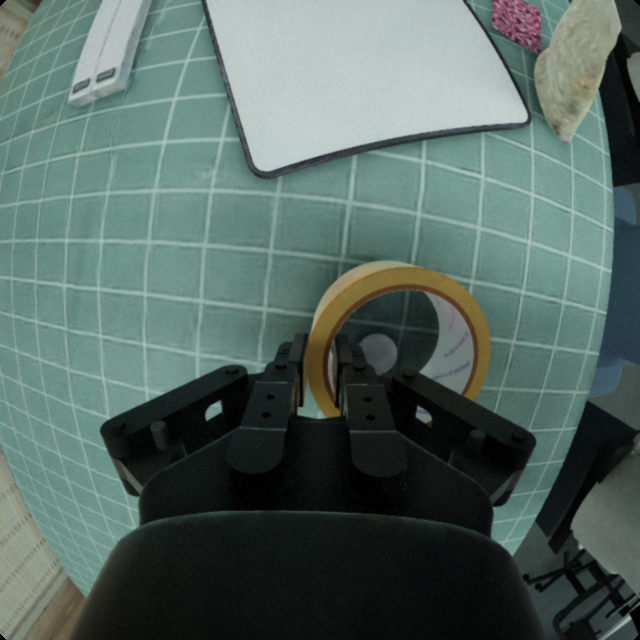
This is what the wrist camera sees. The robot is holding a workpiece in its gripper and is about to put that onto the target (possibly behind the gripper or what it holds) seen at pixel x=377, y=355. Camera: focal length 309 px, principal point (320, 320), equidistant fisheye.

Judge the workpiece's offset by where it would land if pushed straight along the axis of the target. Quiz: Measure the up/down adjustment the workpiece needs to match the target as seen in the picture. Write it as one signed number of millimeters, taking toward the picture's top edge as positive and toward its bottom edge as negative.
-15 mm
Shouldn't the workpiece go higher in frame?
No
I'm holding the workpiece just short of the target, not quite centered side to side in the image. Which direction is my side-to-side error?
Rightward.
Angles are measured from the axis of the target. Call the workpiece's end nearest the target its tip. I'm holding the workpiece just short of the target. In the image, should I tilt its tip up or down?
Down
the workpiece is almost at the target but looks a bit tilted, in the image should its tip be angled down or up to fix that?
its tip should be angled down.
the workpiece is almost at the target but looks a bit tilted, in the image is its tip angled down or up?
its tip is angled up.
